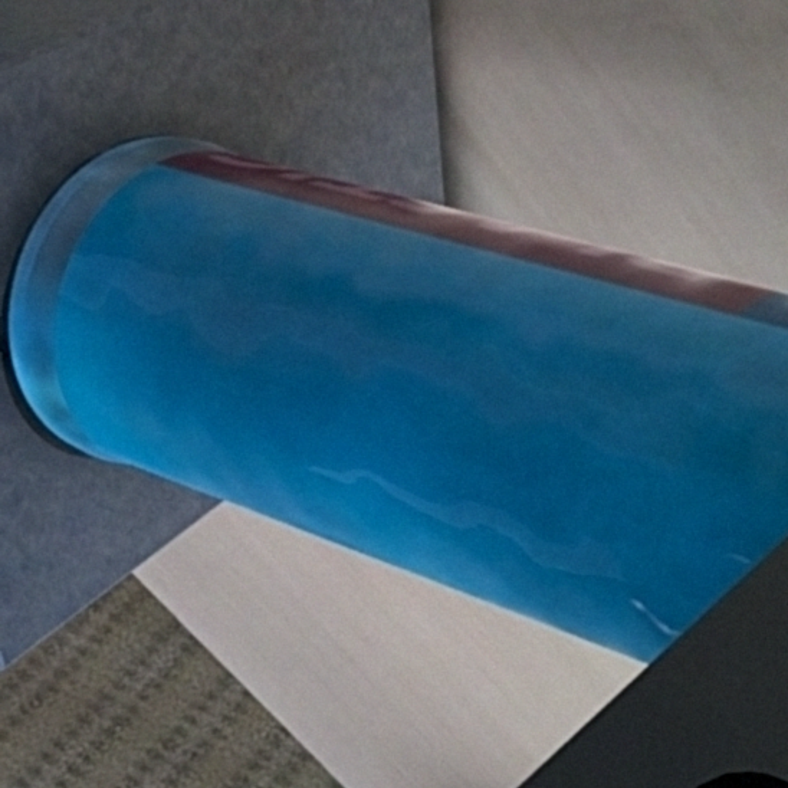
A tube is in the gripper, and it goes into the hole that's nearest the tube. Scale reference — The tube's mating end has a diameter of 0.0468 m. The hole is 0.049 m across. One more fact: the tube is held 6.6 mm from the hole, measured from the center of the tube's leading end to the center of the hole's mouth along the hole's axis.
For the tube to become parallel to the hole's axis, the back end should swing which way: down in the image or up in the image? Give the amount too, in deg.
1° down
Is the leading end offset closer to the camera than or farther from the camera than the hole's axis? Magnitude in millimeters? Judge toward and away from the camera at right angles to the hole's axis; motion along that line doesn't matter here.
6 mm closer
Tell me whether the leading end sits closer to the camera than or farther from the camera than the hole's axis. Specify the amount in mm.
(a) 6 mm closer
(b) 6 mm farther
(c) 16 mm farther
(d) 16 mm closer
a
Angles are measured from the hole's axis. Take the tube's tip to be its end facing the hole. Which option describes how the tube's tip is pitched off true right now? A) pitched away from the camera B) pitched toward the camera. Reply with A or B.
A
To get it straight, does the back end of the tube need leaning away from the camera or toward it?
Away from the camera
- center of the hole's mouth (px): (139, 299)
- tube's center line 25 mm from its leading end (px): (274, 336)
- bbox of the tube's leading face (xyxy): [1, 134, 267, 452]
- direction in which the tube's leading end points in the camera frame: [-0.86, -0.24, 0.45]
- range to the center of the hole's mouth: 24.7 cm
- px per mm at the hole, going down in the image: 6.8
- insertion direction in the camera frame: [-0.89, -0.26, 0.37]
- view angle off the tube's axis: 43°
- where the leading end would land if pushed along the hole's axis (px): (112, 285)
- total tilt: 5°
